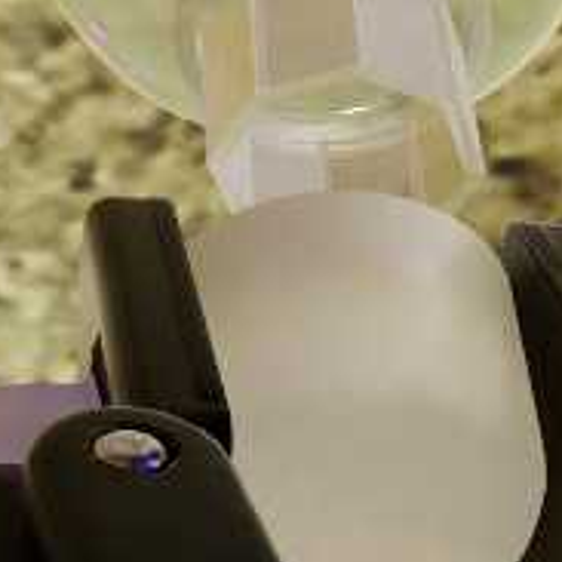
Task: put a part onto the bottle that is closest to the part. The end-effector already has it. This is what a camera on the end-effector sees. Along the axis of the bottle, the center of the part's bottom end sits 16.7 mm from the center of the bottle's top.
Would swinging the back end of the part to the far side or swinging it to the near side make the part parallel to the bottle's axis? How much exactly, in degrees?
near side, 1.1°

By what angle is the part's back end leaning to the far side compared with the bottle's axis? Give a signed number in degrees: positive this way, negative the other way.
1.1

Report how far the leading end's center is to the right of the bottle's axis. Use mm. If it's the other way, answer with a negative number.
-2.7

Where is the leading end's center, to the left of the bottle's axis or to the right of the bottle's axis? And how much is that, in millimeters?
left, 2.7 mm

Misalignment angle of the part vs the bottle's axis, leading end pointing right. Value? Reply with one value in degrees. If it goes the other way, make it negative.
-1.4

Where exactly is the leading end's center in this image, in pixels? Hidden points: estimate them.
(328, 319)

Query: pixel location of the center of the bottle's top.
(346, 169)

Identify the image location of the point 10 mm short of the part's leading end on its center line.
(341, 420)

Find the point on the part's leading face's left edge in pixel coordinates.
(147, 336)

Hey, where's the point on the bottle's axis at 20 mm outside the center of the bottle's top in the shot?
(367, 349)

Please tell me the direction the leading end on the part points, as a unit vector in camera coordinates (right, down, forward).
[0.05, -0.61, 0.79]

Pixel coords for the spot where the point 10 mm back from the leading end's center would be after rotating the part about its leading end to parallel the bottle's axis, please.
(338, 419)
